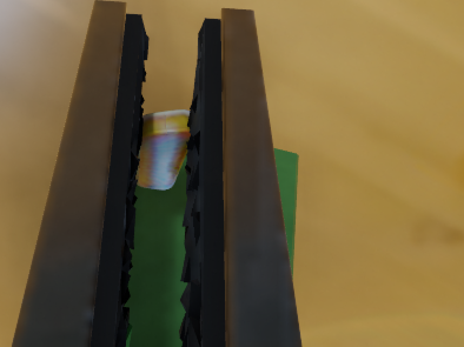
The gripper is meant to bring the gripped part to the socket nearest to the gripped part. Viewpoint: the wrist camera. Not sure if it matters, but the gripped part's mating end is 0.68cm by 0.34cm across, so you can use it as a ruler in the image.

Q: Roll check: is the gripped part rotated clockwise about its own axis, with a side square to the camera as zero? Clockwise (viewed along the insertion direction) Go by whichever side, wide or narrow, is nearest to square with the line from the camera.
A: no
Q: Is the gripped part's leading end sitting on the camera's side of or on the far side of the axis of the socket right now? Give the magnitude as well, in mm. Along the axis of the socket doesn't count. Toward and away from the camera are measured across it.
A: 8.2 mm to the far side
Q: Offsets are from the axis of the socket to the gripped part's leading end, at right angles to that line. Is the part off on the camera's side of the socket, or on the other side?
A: the other side
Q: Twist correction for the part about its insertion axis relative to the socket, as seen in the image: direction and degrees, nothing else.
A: clockwise 11°
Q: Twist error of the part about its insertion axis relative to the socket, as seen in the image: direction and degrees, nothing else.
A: counterclockwise 11°
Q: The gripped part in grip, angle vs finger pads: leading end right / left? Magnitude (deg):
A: 6° left
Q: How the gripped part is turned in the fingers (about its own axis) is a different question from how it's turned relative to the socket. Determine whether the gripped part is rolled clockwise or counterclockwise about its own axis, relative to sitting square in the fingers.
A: counterclockwise
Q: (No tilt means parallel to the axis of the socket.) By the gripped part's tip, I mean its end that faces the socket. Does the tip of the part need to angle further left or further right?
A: Further left
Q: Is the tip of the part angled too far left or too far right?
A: Too far right
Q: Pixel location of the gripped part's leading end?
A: (153, 183)
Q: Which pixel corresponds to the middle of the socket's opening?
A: (104, 332)
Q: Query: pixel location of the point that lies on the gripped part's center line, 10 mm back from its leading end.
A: (164, 141)
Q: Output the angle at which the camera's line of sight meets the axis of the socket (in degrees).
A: 27
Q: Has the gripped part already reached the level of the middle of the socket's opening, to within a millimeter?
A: no
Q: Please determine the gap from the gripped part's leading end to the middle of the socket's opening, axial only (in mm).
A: 30.2
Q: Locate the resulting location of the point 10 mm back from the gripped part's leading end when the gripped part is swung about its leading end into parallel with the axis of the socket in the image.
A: (168, 142)
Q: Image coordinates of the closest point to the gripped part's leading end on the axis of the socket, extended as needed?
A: (143, 233)
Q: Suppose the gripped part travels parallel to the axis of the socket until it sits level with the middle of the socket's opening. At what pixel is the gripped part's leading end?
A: (114, 285)
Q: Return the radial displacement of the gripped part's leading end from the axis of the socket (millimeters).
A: 8.3
